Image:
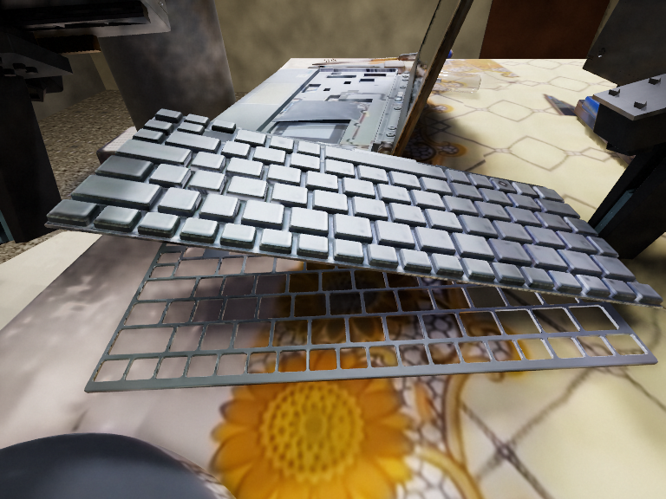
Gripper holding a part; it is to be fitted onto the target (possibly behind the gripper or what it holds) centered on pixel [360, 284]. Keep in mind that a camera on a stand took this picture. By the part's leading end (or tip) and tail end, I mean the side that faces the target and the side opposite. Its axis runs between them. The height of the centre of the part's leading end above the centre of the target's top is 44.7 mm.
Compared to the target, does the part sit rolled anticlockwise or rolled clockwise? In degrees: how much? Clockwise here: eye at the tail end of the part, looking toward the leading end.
clockwise, 0.4 degrees
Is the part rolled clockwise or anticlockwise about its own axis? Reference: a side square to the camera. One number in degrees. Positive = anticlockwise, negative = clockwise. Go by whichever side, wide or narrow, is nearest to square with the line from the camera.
18.9
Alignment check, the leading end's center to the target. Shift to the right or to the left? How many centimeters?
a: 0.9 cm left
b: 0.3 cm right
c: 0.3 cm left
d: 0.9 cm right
a
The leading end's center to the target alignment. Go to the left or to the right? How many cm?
left, 0.9 cm
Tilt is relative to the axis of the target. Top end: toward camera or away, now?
away
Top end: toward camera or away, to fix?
toward
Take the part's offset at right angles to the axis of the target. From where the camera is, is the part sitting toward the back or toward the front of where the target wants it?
back
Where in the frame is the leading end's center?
(382, 199)
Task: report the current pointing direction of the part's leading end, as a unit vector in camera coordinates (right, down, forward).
[-0.21, 0.73, 0.65]
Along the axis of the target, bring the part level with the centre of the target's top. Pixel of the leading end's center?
(377, 261)
